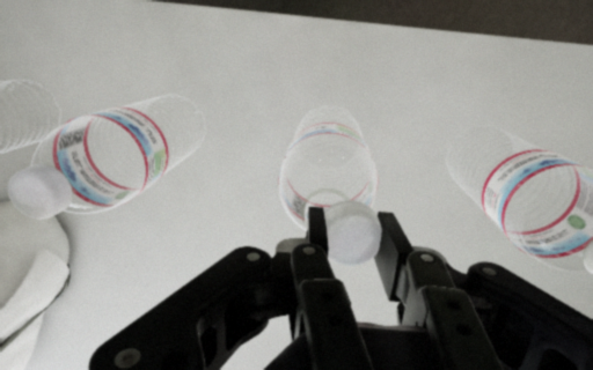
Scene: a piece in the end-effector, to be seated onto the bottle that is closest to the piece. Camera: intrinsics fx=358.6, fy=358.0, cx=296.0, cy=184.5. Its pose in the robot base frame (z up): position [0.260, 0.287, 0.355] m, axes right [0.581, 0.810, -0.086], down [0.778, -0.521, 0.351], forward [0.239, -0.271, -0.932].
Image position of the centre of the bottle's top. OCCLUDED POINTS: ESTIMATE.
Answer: x=327, y=222
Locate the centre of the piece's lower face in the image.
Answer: x=348, y=228
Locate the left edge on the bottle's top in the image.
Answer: x=304, y=222
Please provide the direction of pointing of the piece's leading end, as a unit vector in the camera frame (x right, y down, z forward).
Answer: [0.03, -0.34, 0.94]
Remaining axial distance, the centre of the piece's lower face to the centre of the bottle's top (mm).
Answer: 11.2 mm
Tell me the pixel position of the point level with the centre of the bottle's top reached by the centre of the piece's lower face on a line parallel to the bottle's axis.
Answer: x=347, y=217
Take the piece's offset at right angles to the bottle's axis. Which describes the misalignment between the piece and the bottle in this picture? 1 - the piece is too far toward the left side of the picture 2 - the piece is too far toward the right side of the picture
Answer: 2
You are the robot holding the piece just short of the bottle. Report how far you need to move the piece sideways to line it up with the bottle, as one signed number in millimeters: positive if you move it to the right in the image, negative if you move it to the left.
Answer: -10.1 mm
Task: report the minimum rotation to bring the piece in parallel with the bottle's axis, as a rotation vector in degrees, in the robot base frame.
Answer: [3, -1, 0]
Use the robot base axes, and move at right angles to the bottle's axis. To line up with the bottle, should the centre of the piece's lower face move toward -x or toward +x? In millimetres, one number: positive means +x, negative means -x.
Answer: -3.4
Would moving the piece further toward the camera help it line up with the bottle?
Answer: No
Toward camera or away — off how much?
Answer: 2.1 mm toward the camera.
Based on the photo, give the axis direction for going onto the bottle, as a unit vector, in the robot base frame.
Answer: [0.00, 0.00, -1.00]
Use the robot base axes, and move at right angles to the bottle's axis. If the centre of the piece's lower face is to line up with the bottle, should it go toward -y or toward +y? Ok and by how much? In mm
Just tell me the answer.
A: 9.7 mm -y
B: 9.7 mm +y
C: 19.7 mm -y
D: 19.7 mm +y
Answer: A
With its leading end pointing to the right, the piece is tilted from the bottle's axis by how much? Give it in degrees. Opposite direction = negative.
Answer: -3
